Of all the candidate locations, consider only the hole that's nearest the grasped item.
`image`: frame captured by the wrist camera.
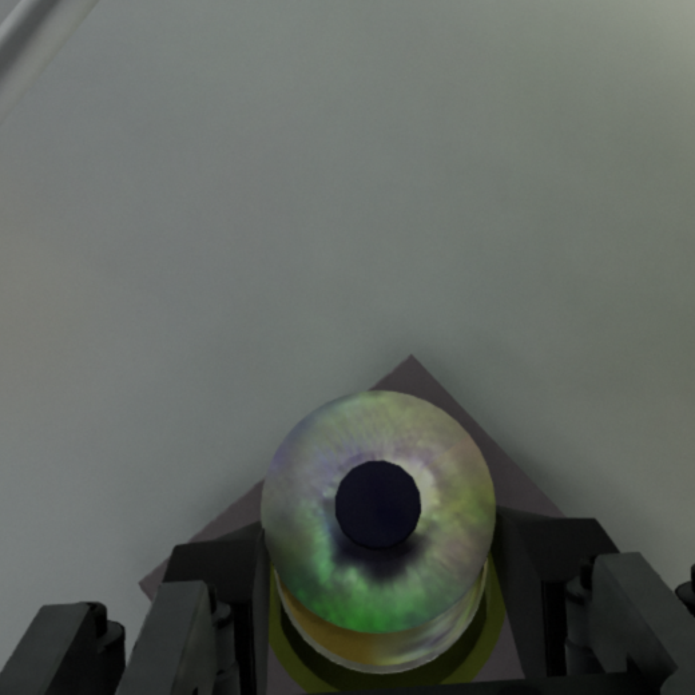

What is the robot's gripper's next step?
Shift the grasped item 3 mm away from the camera. Then slide it straight in.
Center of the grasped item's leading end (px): x=380, y=557
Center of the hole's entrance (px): x=382, y=579
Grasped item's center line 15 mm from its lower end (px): x=379, y=530
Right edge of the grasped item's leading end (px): x=486, y=551
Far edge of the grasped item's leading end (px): x=374, y=451
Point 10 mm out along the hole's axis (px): x=381, y=563
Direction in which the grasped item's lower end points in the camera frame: [0.04, 0.63, 0.77]
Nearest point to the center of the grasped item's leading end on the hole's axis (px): x=379, y=539
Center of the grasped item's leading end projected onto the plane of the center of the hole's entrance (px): x=382, y=595
